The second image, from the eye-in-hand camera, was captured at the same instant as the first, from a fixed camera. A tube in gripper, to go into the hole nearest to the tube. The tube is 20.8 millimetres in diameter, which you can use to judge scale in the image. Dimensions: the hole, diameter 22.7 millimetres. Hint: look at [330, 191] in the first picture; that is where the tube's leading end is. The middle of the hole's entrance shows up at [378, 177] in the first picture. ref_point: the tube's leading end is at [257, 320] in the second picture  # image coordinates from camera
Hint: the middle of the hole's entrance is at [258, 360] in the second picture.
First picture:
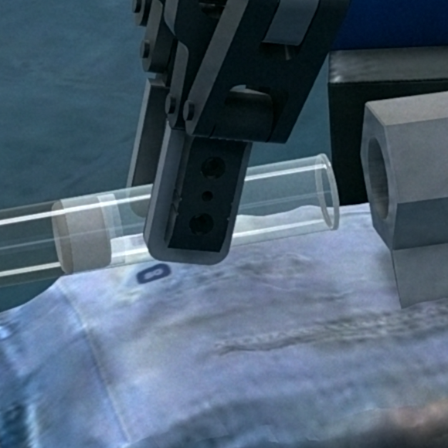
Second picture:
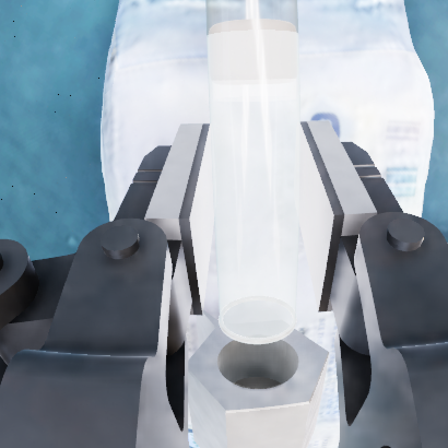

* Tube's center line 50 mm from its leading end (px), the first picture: [146, 223]
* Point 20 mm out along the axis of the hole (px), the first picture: [304, 187]
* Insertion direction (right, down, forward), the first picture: [0.99, -0.13, 0.11]
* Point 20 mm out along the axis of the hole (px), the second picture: [259, 305]
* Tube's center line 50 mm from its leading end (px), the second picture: [255, 132]
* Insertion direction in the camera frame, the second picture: [0.02, 0.98, 0.22]
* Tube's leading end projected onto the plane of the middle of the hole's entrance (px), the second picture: [256, 355]
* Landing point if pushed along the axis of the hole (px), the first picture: [378, 185]
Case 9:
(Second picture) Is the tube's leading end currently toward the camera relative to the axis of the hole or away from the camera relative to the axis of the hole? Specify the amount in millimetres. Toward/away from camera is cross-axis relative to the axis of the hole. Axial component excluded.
Away, 2.0 mm
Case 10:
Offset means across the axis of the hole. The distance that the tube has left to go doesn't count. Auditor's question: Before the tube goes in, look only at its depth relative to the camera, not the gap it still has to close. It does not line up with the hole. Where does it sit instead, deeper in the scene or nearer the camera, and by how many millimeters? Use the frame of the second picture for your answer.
Deeper in the scene, 2.0 mm
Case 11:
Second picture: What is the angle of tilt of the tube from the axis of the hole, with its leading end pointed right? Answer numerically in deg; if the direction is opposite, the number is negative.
1
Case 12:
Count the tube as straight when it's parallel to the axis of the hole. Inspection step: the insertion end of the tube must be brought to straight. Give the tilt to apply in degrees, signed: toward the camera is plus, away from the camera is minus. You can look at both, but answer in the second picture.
-2°
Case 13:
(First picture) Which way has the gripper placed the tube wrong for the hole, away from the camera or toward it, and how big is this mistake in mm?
Away from the camera, 0.7 mm.
